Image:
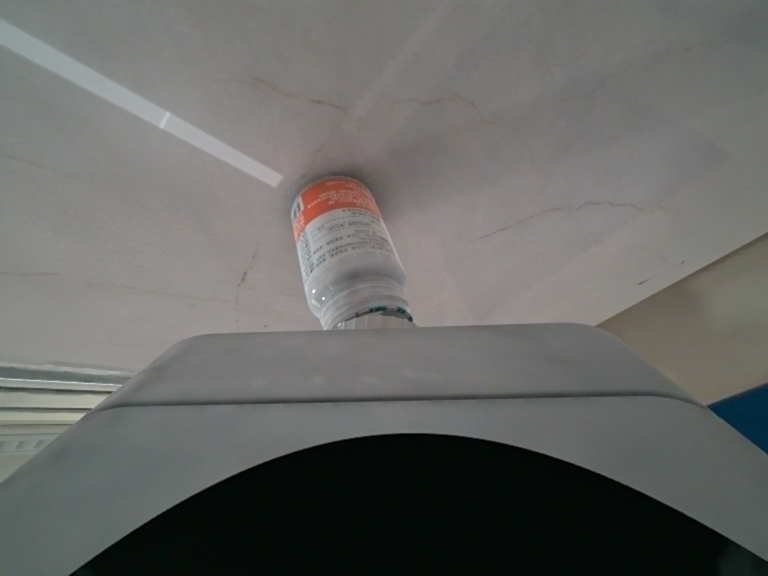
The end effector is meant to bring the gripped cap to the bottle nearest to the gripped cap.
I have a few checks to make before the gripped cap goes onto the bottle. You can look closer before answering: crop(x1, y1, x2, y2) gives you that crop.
crop(280, 230, 460, 410)
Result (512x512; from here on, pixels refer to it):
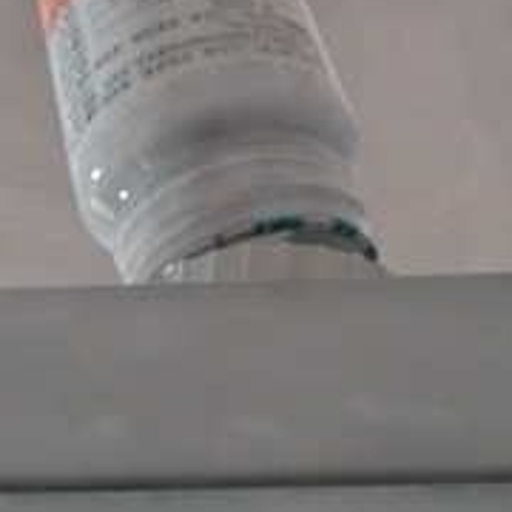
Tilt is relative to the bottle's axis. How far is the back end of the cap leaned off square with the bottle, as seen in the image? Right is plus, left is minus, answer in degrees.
-15°
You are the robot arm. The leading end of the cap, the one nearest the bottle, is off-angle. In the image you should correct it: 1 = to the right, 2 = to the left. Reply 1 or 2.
2
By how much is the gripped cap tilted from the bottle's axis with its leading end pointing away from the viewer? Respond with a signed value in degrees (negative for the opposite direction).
11
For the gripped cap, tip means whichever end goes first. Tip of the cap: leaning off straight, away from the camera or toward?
Away
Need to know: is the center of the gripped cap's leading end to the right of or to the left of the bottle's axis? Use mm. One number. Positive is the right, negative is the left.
0.9
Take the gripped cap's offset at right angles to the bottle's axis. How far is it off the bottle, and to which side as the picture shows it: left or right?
0.9 mm to the right
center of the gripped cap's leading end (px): (280, 341)
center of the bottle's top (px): (260, 297)
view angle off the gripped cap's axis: 55 degrees
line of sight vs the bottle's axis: 62 degrees
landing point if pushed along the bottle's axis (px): (265, 290)
